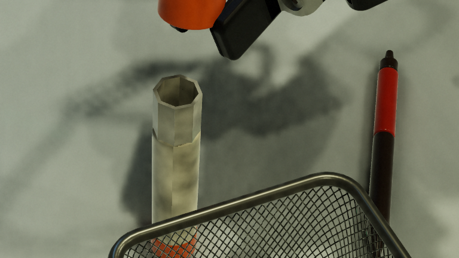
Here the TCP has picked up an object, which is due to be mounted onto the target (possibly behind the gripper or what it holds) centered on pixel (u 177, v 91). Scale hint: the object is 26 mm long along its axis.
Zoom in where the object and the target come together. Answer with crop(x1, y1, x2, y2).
crop(70, 0, 270, 200)
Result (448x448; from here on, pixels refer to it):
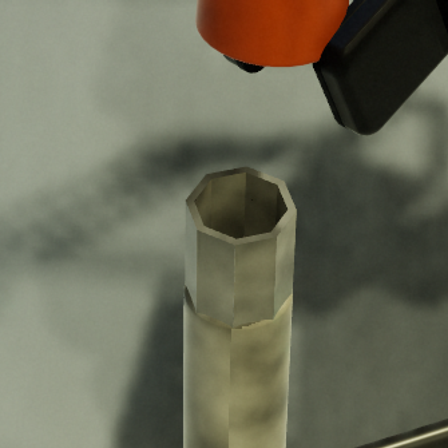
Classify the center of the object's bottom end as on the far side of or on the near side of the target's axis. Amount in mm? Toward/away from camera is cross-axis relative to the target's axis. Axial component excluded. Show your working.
Lower end at [269, 30], target at [240, 204]
Gap along the axis ≈ 42.3 mm
Pushed straight on, it lands at [262, 212]
Its miss has a component of 7.4 px to the near side
Scale that way ≈ 4.14 px/mm
Offset = 7.4 / 4.14 = 1.8 mm
So: Near side, 1.8 mm
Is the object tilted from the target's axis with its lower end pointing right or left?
Left
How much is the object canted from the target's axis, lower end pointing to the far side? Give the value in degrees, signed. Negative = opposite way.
-12
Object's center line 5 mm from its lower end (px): [272, 3]
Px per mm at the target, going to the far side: 4.1
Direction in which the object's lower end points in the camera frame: [-0.11, 0.81, 0.58]
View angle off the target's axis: 44°
